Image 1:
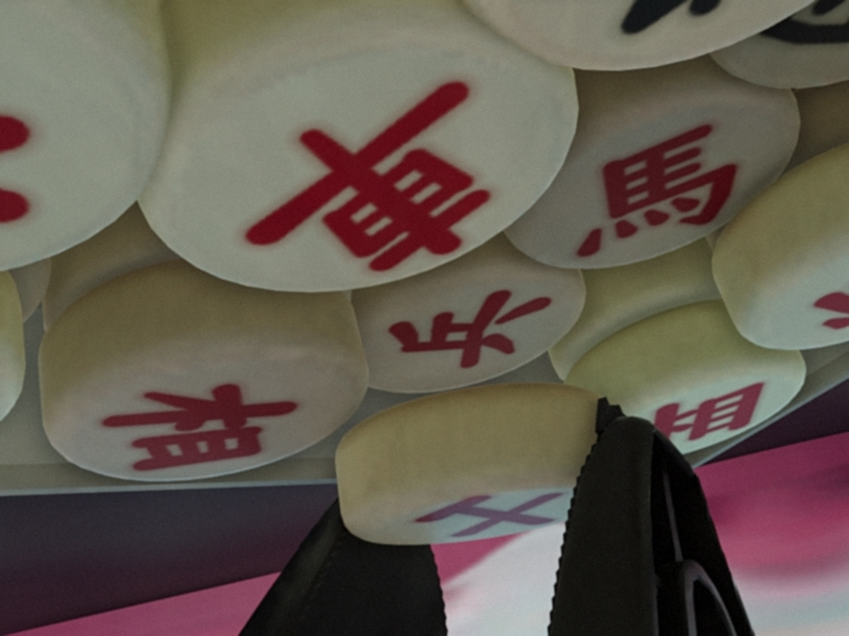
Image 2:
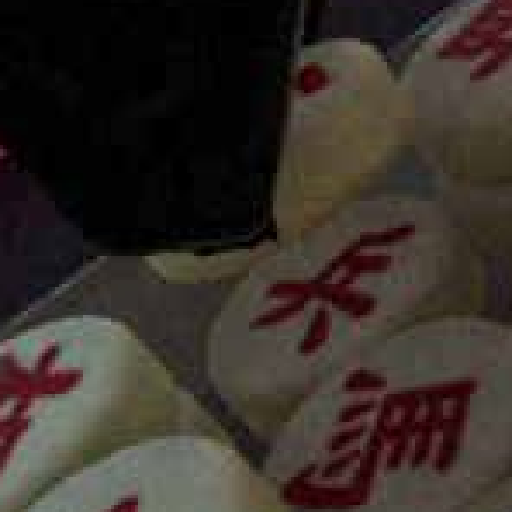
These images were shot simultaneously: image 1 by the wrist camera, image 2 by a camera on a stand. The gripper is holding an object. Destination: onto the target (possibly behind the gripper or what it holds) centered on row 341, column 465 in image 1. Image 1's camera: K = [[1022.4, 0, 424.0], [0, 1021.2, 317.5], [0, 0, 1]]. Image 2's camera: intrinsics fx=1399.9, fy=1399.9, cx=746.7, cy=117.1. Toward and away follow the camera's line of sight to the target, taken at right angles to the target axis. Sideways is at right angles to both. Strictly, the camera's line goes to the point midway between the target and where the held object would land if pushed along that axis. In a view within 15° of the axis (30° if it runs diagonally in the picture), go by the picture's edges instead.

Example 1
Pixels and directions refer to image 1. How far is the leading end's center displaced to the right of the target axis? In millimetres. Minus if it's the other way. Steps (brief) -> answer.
Leading end at (472, 422), target at (465, 341)
Gap along the axis ≈ 9.8 mm
Pushed straight on, it lands at (447, 333)
Its miss has a component of 15.4 px to the left
Scale that way ≈ 9.97 px/mm
Offset = 15.4 / 9.97 = 1.5 mm
=> -1.5
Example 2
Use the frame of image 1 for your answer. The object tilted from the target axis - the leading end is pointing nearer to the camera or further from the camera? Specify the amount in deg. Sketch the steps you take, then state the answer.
If it were straight, the object would be seen about 70° from end-on
It's seen about 75° from end-on
Its tail end leans 75 - 70 = 5° further from the camera, so its leading end points nearer to the camera
=> 5° nearer
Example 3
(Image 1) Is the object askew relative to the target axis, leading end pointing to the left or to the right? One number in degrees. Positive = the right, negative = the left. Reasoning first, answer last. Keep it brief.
Leading end at (472, 422)
10 mm back along its center line: (489, 527)
If it were straight, that would be at (501, 523)
The difference has a component of 12.7 px to the left
At about 11.01 px/mm, that's 12.7 / 11.01 = 1.2 mm
Its tail end leans asin(1.2 / 10) = 7° that way, so its leading end points to the right
=> 7
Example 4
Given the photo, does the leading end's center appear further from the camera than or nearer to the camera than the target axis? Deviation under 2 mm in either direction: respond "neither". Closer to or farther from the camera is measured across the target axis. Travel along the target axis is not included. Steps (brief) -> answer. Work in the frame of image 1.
Image 1: leading end at (472, 422), target at (465, 341)
Image 2: leading end at (294, 194), target at (321, 283)
Let g be the gap along the axis, d the offset away from image 1's camera, and s the offset to the right in image 1
s ≈ -1.5 mm
In image 1 it looks 7.7 mm out along the axis: 0.91 g + 0.42 d = 7.7
In image 2 it looks 3.0 mm across the axis (right is positive): -0.64 d - 0.77 s = 3.0
Solving: g = 9.8 mm, d = -2.9 mm
=> Nearer
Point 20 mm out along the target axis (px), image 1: (520, 528)
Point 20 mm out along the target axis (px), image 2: (195, 127)
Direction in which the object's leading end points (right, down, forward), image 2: [0.43, 0.80, 0.41]
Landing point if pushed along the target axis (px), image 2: (352, 268)
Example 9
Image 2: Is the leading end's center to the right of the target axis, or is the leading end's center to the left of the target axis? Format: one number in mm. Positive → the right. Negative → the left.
3.0
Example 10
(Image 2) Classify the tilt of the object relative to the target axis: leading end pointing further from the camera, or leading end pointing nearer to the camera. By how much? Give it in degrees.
8° nearer
